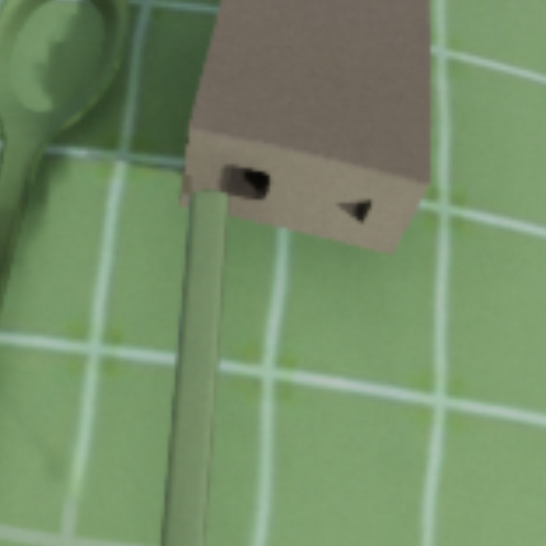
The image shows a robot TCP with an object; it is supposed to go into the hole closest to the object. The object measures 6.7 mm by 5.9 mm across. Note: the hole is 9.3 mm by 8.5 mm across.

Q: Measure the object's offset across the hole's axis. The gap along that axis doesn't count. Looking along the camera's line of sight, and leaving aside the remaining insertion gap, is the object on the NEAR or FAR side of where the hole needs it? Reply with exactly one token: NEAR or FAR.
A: NEAR
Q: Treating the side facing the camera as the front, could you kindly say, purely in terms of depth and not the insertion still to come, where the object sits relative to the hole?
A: In front of it
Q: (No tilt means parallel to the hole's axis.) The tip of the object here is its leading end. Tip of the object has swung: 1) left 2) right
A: 1
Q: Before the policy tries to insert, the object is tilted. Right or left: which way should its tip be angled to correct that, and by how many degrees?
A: Right, 6 degrees
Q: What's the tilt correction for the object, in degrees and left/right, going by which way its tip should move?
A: 6° right
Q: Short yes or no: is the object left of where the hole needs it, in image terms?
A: Yes
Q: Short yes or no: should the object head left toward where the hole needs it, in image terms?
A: No
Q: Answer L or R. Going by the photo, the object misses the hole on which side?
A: L
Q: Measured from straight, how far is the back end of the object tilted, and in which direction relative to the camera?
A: 4°, toward the camera
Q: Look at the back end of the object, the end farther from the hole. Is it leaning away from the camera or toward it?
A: Toward it
